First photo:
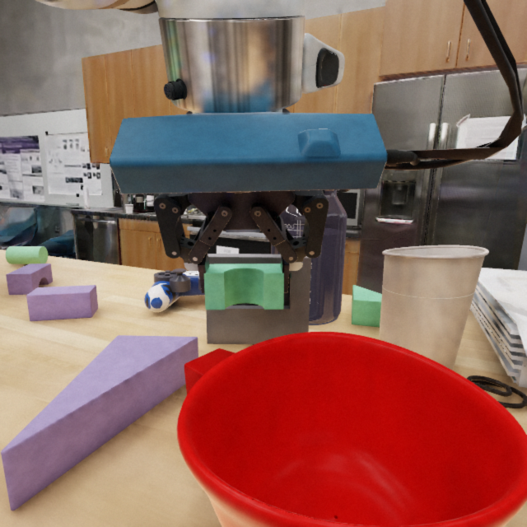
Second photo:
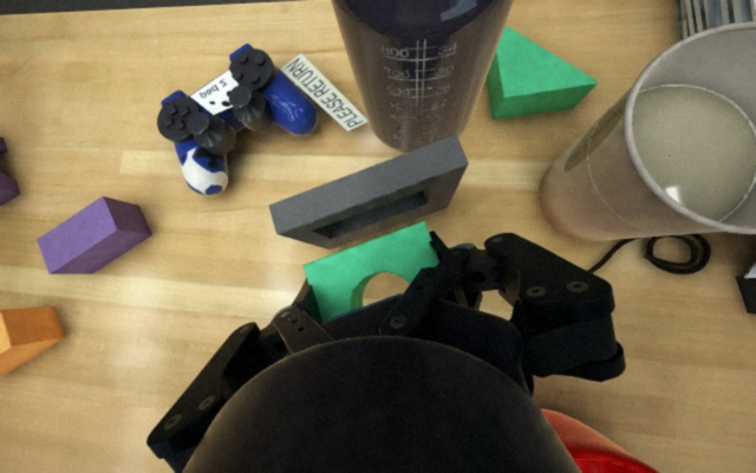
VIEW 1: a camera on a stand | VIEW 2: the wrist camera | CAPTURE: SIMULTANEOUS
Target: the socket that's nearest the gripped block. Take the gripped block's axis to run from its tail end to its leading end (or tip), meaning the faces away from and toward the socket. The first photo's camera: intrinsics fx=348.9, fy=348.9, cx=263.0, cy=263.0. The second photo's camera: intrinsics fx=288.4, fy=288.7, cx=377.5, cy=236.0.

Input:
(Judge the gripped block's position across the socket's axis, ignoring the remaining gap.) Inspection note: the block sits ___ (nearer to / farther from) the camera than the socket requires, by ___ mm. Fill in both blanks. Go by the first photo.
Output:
Nearer to, 15.6 mm

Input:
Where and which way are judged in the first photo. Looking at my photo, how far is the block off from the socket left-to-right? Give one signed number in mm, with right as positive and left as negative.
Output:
-10.9 mm

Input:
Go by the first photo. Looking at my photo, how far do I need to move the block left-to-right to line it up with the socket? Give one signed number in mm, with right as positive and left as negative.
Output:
+10.9 mm
